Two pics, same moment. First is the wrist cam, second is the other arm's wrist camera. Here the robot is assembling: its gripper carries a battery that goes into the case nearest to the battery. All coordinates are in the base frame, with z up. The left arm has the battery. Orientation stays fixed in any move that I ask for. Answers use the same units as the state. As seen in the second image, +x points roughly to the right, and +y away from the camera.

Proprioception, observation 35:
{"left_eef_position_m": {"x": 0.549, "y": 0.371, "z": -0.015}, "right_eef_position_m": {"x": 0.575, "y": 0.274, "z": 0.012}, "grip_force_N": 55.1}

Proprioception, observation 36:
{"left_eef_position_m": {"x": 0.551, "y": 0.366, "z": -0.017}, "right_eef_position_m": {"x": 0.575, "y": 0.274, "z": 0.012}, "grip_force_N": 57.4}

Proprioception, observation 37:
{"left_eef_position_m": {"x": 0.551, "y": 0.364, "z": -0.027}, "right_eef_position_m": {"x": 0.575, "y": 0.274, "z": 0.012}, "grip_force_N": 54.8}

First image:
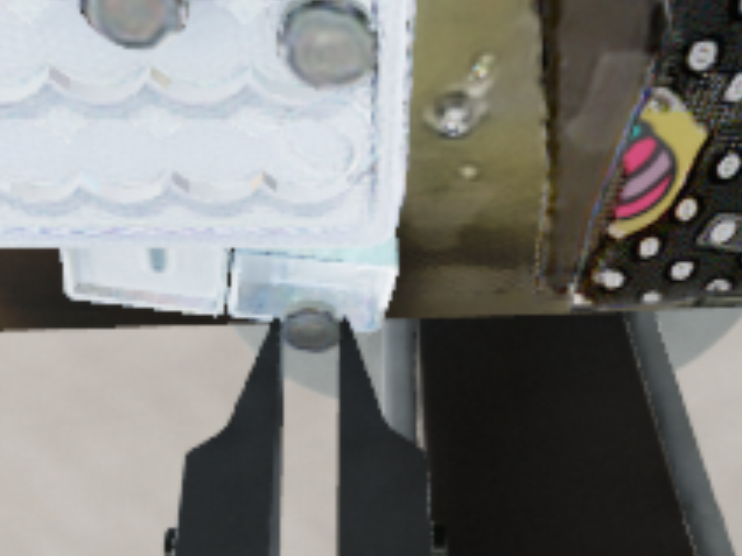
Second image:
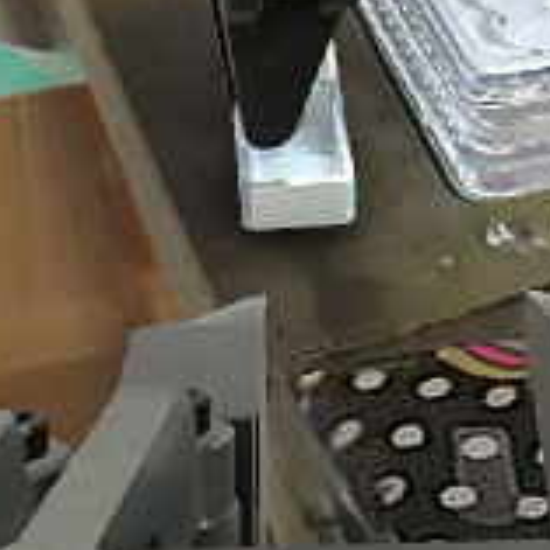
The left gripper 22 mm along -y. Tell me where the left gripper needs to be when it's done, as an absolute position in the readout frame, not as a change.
{"x": 0.551, "y": 0.342, "z": -0.027}

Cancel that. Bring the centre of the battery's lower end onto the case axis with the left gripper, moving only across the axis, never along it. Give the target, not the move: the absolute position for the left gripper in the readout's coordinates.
{"x": 0.555, "y": 0.365, "z": -0.027}
